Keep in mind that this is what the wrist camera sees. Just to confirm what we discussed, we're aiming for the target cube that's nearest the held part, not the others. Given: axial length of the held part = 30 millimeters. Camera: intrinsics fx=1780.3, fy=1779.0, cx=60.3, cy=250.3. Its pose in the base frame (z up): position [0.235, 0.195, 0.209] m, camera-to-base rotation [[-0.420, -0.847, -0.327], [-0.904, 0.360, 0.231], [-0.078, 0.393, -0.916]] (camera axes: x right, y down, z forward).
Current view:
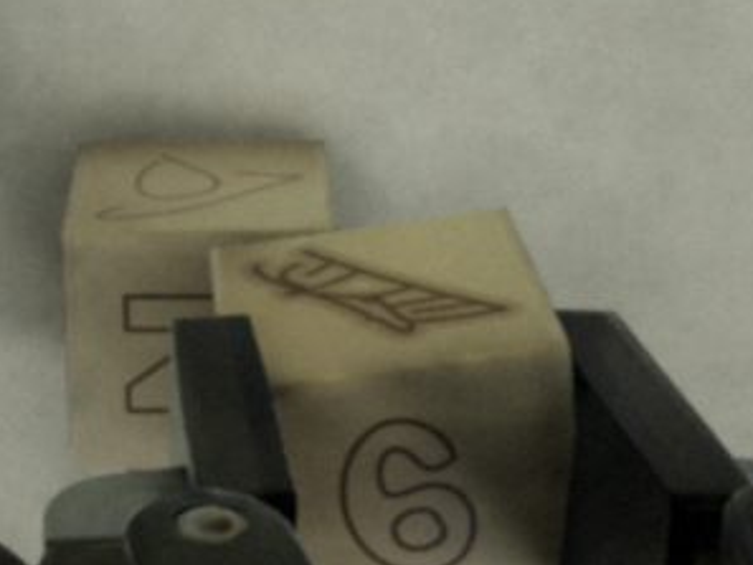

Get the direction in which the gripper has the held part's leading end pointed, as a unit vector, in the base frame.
[0.05, 0.03, -1.00]
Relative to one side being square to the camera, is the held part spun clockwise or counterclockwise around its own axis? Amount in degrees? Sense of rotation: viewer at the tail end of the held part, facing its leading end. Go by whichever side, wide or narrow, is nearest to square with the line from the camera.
6° clockwise
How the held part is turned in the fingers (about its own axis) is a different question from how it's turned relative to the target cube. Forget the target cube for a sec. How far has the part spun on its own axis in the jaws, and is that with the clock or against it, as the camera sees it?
10 degrees against the clock
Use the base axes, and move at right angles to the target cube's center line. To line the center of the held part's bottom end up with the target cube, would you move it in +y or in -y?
+y
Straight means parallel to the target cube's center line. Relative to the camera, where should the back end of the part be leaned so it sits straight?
Toward the camera
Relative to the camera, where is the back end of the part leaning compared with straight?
Away from the camera
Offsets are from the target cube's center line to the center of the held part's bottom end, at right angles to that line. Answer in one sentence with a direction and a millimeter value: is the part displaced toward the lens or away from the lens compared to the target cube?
It is displaced 3 mm toward the lens.
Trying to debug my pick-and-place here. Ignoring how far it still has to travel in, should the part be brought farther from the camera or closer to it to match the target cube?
Farther
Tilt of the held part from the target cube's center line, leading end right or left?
left
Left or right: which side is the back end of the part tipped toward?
Right
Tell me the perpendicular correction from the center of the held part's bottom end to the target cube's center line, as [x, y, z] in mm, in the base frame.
[2.7, 18.1, 0.0]
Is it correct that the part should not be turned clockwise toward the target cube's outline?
No
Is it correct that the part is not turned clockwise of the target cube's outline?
Yes
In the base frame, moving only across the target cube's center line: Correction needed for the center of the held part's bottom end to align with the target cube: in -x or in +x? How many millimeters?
3 mm +x
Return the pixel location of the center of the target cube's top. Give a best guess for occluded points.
[199, 354]
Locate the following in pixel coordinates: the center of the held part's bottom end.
[370, 354]
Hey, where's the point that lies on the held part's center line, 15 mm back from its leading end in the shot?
[389, 429]
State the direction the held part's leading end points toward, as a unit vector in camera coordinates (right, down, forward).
[0.04, -0.42, 0.91]
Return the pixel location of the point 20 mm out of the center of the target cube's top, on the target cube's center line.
[198, 444]
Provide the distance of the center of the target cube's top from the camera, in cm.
19.7 cm
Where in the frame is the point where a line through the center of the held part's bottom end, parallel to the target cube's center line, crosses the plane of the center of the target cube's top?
[363, 317]
